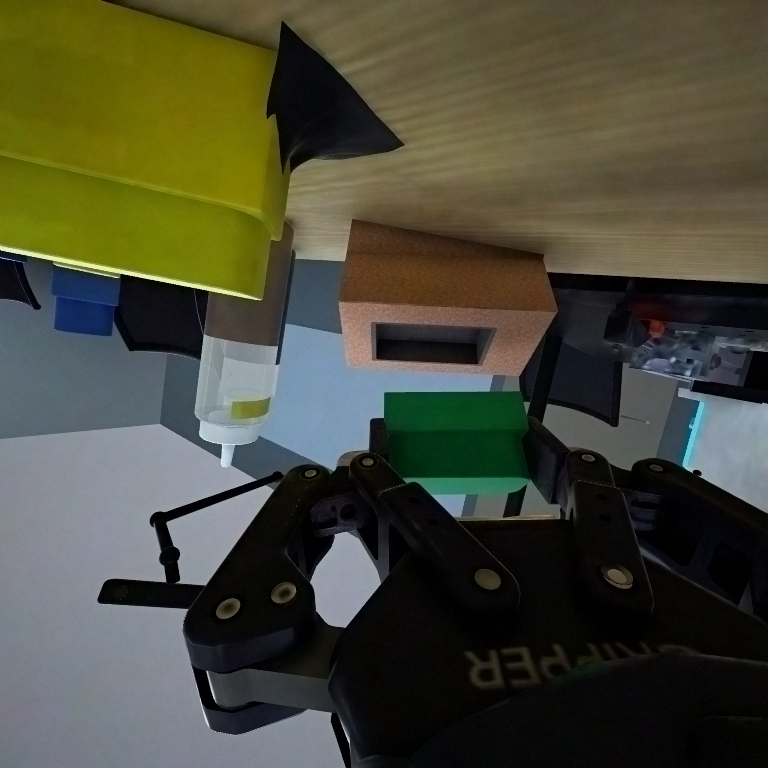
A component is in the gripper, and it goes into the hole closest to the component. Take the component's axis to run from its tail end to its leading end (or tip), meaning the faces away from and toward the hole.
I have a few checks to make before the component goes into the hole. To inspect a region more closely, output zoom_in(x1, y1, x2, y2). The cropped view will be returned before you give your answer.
zoom_in(340, 240, 610, 510)
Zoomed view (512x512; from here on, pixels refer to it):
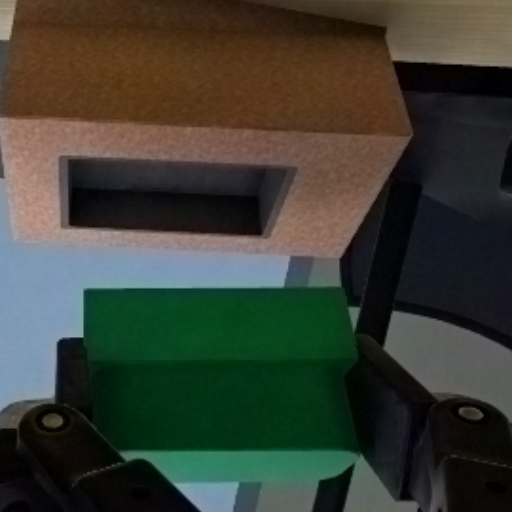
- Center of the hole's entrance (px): (170, 199)
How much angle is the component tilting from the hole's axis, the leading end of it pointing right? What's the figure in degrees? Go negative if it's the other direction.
-3.2
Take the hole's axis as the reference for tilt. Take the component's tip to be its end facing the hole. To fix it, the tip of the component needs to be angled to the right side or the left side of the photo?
It needs to be angled to the right side.
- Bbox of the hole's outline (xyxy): [67, 158, 288, 236]
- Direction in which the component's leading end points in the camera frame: [-0.01, -0.86, 0.51]
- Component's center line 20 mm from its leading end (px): (212, 390)
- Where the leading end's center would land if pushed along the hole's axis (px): (197, 175)
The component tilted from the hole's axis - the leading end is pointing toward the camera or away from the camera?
Toward
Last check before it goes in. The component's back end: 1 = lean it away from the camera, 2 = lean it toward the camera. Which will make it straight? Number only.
2
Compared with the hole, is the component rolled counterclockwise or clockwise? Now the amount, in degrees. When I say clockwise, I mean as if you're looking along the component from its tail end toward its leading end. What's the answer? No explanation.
0.7 degrees counterclockwise
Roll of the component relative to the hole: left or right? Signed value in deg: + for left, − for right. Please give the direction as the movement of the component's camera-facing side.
0.7
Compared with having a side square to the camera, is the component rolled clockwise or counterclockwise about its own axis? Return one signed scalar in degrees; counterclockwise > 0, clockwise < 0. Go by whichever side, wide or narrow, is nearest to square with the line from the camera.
-11.3
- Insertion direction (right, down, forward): [0.06, -0.84, 0.54]
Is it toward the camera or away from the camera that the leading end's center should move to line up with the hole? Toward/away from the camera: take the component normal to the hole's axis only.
Away
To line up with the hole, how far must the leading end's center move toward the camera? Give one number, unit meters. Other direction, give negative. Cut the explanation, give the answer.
-0.0107
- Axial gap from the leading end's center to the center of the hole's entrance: 0.0487 m
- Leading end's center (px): (204, 317)
